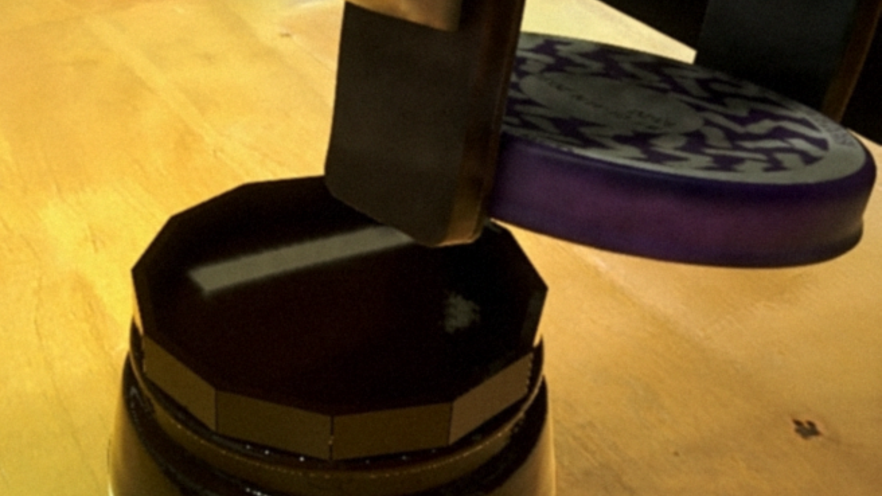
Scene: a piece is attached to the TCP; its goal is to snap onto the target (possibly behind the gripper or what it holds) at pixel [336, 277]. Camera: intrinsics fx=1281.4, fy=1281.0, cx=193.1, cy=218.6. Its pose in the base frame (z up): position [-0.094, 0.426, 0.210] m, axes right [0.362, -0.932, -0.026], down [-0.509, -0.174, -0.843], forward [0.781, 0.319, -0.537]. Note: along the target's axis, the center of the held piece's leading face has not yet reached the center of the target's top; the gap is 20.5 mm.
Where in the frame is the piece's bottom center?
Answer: (593, 163)

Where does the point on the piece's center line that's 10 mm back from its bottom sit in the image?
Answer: (612, 92)

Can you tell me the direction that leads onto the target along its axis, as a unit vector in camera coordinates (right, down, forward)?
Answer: [0.03, 0.84, 0.54]

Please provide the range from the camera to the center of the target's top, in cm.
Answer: 18.9 cm

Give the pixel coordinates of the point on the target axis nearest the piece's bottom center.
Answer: (341, 155)

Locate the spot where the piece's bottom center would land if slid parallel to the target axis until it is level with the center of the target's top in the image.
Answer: (572, 286)

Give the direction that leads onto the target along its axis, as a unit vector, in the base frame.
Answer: [0.00, 0.00, -1.00]

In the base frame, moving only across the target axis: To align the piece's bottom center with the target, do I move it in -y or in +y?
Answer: +y

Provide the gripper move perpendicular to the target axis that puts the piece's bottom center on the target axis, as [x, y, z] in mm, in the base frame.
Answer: [-8.9, 32.5, 0.0]

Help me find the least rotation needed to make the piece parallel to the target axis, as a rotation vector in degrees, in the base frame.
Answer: [-5, -13, 0]

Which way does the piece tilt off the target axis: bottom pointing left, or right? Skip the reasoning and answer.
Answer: left

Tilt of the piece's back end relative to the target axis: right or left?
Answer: right

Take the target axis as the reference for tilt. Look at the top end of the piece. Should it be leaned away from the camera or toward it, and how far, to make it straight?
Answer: Toward the camera, 12 degrees
